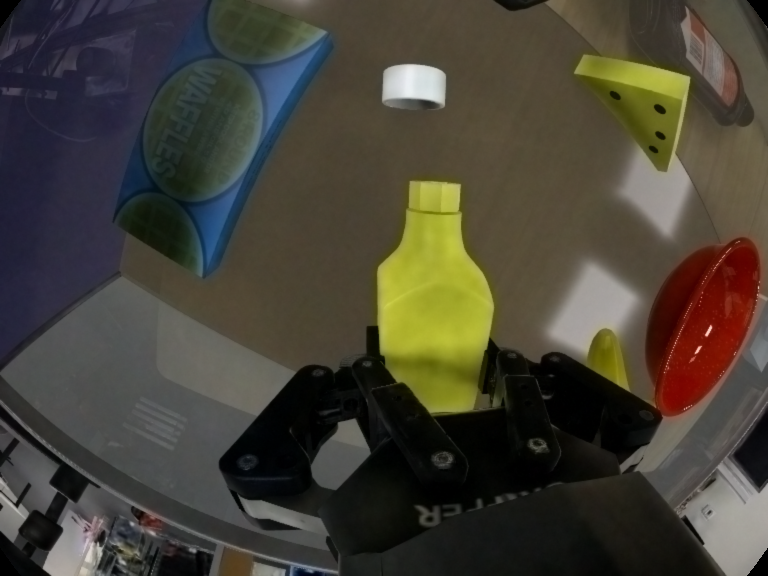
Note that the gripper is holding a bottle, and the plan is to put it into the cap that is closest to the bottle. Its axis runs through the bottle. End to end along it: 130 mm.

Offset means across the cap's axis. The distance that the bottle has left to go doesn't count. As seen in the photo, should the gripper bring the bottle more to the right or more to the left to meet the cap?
It should bring it more to the left.
